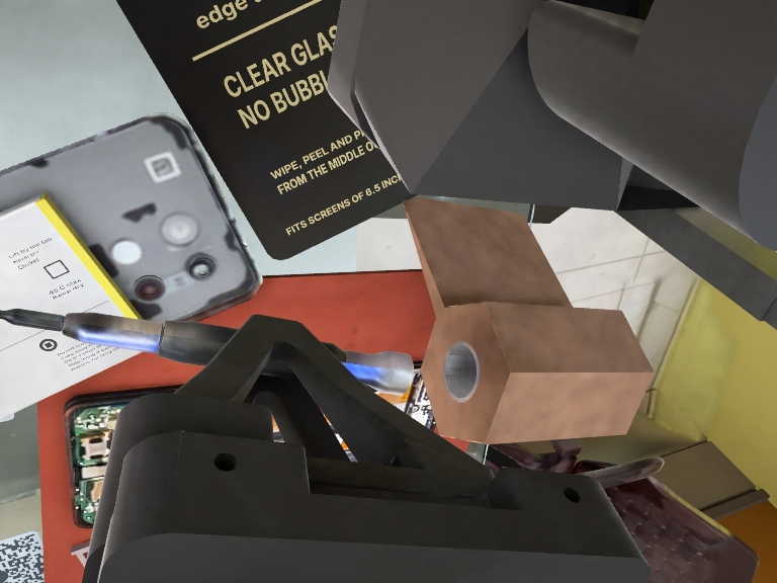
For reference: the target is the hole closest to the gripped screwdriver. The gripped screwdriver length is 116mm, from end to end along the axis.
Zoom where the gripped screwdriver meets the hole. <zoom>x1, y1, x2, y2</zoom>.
<zoom>290, 270, 480, 460</zoom>
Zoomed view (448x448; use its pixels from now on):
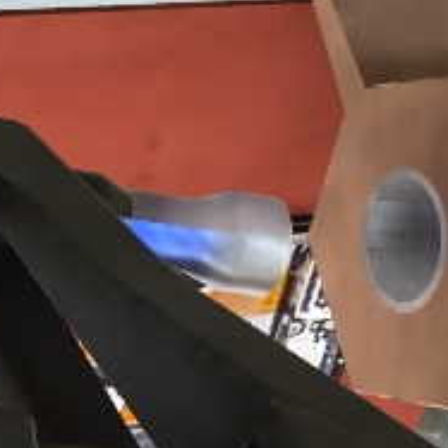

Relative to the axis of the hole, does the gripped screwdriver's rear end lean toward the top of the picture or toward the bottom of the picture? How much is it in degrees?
Up, 8°

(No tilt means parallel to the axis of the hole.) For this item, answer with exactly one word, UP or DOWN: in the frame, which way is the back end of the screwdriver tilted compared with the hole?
UP

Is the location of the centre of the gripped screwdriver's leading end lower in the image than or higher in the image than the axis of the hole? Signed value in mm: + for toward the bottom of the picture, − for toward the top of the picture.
0.9

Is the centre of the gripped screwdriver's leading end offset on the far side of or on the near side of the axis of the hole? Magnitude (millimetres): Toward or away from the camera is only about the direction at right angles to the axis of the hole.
Near side, 2.1 mm

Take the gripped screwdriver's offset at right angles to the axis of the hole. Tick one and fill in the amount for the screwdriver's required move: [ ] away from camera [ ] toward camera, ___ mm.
Away from camera, 2.1 mm

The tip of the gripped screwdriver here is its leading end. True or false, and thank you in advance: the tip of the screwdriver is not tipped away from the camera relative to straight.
True

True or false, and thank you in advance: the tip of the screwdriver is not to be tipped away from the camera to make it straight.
False

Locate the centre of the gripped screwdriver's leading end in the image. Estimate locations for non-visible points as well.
(271,247)

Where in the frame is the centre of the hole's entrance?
(402,239)

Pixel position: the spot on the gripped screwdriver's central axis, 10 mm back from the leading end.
(195,236)

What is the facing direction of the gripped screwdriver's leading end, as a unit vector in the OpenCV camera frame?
[0.92, 0.18, 0.35]

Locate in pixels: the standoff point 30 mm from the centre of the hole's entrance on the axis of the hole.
(199,240)

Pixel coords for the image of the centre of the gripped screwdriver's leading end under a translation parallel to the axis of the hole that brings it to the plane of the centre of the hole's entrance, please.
(412,246)
